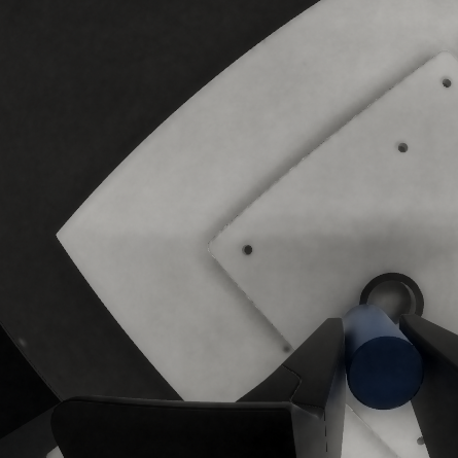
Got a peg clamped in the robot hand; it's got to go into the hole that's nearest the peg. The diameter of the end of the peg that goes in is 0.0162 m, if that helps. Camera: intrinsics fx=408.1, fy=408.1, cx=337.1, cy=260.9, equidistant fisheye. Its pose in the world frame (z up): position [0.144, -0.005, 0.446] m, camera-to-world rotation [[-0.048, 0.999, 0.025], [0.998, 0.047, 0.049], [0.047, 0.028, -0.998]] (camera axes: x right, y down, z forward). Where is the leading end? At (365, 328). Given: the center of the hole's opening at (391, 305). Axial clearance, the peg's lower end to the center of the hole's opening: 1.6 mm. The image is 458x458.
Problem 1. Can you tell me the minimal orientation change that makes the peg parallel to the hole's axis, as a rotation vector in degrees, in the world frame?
[-1, 0, 0]
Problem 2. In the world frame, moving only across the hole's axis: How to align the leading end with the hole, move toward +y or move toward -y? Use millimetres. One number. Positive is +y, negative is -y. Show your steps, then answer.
Move to the right ≈ 8.9 mm, along [-0.05, 1.00, 0.00]
Move toward the bottom of the picture ≈ -7.0 mm, along [1.00, 0.05, 0.00]
y: 8.9 × 1.0 + -7.0 × 0.05 = 8.6 mm
Final answer: 8.6
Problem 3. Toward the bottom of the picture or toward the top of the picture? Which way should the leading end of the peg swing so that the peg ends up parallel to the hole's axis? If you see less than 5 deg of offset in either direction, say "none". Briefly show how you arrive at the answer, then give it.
Leading end at (365, 328)
50 mm back along its center line: (389, 374)
If it were straight, that would be at (393, 374)
The difference has a component of 0.7 px toward the bottom of the picture
At about 4.62 px/mm, that's 0.7 / 4.62 = 0.2 mm
Its back end leans asin(0.2 / 50) = 0° that way
Final answer: none
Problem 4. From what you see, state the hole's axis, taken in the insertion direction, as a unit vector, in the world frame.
[0.00, 0.00, -1.00]
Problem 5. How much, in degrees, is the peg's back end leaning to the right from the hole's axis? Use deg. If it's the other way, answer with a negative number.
-1
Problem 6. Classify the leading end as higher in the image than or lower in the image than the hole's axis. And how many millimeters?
7.0 mm lower
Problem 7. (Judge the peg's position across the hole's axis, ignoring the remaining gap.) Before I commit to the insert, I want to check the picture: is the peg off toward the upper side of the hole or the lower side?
It's off toward the lower side in the picture.
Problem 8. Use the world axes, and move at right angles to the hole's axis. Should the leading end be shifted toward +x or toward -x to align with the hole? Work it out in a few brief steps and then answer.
Move to the right ≈ 8.9 mm, along [-0.05, 1.00, 0.00]
Move toward the bottom of the picture ≈ -7.0 mm, along [1.00, 0.05, 0.00]
x: 8.9 × -0.05 + -7.0 × 1.0 = -7.4 mm
Final answer: -x
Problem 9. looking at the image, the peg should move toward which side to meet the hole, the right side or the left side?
the right side
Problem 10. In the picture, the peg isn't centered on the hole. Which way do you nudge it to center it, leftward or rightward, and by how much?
Rightward, 8.9 mm
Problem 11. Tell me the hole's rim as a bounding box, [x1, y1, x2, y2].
[366, 280, 416, 330]
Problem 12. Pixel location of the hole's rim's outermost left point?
(366, 306)
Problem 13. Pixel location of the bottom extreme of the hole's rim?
(391, 331)
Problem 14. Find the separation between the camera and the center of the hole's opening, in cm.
13.4 cm
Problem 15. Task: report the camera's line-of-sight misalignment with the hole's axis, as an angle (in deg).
13
